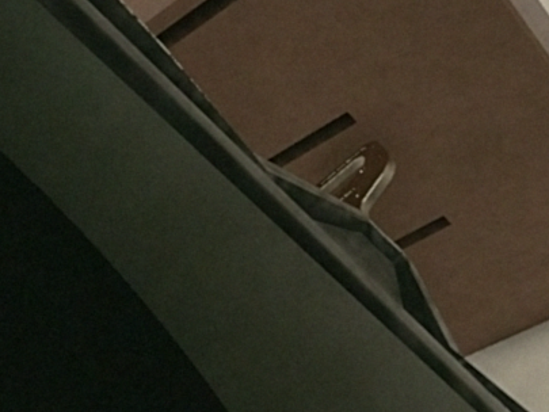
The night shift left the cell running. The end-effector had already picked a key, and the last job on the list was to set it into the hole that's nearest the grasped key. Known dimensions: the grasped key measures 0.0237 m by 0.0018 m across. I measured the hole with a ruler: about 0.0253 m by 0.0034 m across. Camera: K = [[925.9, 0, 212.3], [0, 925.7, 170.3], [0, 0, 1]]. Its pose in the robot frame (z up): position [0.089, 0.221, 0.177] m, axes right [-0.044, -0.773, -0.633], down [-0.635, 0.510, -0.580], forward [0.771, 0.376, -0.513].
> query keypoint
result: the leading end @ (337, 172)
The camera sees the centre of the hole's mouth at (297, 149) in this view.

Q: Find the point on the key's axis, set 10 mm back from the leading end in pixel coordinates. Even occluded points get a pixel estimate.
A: (338, 197)

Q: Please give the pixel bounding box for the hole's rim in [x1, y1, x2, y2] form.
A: [240, 111, 357, 185]

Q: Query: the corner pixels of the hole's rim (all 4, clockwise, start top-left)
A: (240, 176), (347, 111), (357, 122), (250, 185)

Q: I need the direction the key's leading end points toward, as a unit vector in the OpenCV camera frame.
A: [0.10, -0.43, 0.90]

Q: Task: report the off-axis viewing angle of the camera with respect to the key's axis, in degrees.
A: 25

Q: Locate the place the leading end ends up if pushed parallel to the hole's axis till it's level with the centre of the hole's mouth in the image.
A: (332, 140)

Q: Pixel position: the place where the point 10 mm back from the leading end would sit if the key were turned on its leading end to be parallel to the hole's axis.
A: (342, 211)

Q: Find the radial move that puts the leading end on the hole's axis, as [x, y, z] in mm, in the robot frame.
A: [0.4, 6.5, 2.3]

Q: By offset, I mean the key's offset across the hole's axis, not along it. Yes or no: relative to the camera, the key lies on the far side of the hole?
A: No

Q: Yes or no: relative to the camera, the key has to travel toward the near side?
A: No

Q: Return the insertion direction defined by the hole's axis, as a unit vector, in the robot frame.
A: [1.00, -0.06, 0.00]

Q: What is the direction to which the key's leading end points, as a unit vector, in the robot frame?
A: [0.96, 0.05, -0.27]

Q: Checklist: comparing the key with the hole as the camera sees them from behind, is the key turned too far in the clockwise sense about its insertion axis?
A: No

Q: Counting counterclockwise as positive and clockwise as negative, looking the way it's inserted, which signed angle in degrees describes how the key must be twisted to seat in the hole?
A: -8°

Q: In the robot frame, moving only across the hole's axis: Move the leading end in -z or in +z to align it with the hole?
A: +z

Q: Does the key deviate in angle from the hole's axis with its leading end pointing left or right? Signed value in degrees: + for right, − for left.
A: 3

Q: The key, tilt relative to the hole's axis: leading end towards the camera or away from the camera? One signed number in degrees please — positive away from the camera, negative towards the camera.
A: 17
